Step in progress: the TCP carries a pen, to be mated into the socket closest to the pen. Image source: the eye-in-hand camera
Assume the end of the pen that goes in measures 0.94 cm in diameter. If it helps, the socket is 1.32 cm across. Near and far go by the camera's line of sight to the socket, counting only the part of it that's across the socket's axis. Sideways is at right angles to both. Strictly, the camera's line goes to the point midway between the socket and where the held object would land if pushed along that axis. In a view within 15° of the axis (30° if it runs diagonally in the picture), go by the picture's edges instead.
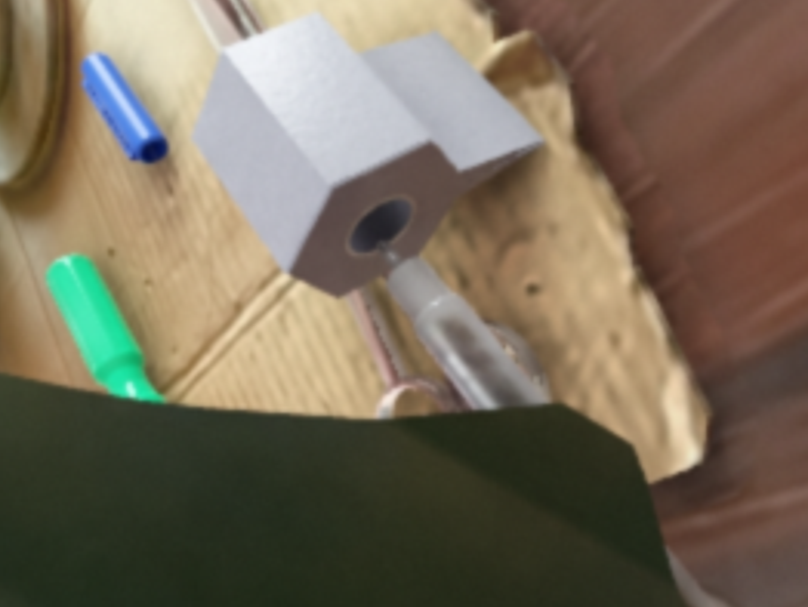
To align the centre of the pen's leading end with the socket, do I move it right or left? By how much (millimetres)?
right, 1.8 mm
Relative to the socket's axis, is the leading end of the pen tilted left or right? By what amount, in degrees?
0°
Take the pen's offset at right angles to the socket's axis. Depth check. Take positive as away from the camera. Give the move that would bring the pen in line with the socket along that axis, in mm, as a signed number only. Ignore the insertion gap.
+4.4
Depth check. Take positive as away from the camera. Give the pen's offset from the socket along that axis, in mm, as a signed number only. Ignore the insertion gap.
-4.4
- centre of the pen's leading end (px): [379, 242]
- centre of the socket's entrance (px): [381, 226]
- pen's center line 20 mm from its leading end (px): [448, 329]
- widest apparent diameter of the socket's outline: 74 px
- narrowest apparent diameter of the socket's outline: 37 px
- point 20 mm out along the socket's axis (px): [447, 309]
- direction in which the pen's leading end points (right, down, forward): [-0.55, -0.73, 0.41]
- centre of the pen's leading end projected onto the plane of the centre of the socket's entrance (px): [364, 223]
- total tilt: 0°
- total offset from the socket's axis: 4.8 mm
